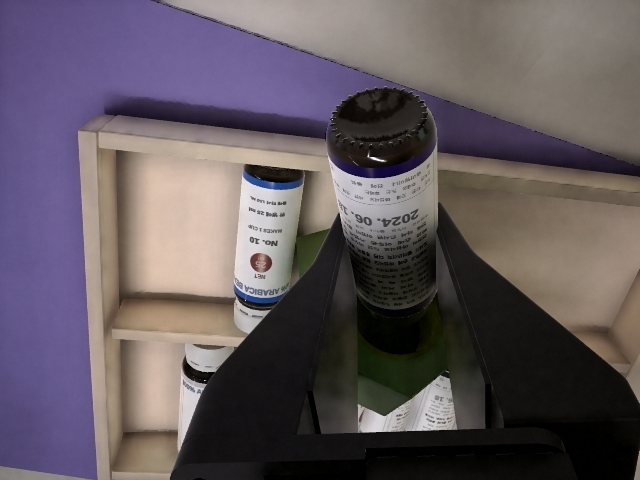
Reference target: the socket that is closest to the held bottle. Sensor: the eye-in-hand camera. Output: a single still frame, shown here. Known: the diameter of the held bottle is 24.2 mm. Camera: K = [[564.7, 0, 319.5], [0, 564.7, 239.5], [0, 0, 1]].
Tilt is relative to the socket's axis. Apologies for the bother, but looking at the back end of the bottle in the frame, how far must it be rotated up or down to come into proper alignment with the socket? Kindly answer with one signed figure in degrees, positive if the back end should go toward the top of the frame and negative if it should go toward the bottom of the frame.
-13.0°
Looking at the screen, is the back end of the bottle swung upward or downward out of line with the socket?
upward
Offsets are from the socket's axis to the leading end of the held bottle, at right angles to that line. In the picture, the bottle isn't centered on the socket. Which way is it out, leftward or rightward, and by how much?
Leftward, 1 mm
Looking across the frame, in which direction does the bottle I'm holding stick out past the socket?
To the left.
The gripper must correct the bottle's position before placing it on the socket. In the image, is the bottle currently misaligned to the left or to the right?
To the left
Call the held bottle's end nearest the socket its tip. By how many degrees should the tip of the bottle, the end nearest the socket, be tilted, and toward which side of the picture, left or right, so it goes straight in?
18.9° to the left
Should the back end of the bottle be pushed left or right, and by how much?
Right, 18.9°
